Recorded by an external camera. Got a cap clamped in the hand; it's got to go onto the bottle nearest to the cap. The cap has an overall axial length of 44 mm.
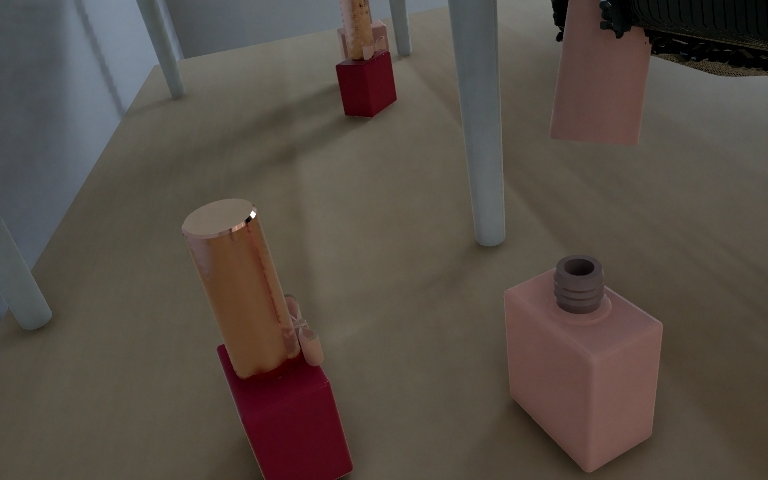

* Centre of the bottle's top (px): (578, 267)
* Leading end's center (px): (592, 141)
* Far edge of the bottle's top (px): (579, 254)
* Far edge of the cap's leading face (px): (590, 140)
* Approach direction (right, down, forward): [0.16, 0.84, 0.52]
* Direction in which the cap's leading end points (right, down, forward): [-0.07, 0.98, 0.20]
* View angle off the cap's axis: 89°
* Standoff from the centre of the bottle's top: 30.5 mm
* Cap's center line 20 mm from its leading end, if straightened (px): (594, 41)
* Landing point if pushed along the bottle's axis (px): (589, 265)
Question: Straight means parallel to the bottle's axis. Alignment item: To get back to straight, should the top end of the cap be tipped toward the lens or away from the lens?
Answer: The top end should be tipped 23° toward the lens.
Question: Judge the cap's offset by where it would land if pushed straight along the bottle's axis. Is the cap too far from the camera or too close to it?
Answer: Too far from the camera, by 0.9 mm.
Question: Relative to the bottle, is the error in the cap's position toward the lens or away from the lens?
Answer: Away from the lens
